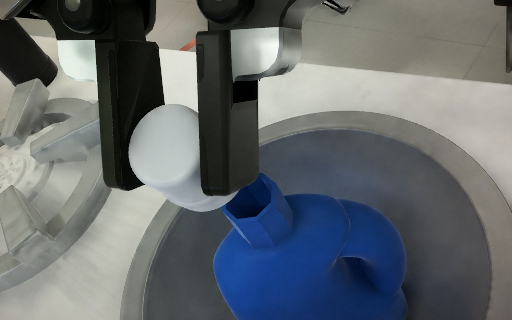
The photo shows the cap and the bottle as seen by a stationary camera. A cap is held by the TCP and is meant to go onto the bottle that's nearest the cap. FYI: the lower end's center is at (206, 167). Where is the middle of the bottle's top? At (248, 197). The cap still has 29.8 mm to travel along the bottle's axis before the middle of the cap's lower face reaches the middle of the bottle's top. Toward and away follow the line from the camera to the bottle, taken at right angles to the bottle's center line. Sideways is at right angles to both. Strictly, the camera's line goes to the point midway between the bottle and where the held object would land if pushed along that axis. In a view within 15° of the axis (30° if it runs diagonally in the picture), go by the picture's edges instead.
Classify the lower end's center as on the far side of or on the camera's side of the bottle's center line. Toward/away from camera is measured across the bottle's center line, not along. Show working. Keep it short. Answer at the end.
Lower end at (206, 167), bottle at (248, 197)
Gap along the axis ≈ 29.8 mm
Pushed straight on, it lands at (245, 221)
Its miss has a component of 17.9 px towards the camera
Scale that way ≈ 2.36 px/mm
Offset = 17.9 / 2.36 = 7.6 mm
So: camera's side
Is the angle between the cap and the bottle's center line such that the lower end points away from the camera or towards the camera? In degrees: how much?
away, 19°
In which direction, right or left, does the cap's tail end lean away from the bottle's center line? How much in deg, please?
left, 12°
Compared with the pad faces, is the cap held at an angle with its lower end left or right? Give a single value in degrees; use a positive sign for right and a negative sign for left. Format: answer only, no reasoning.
1
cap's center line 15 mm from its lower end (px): (180, 152)
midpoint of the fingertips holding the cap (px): (183, 184)
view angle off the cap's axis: 30°
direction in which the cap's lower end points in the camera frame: [0.36, 0.25, 0.90]
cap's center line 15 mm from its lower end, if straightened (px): (181, 133)
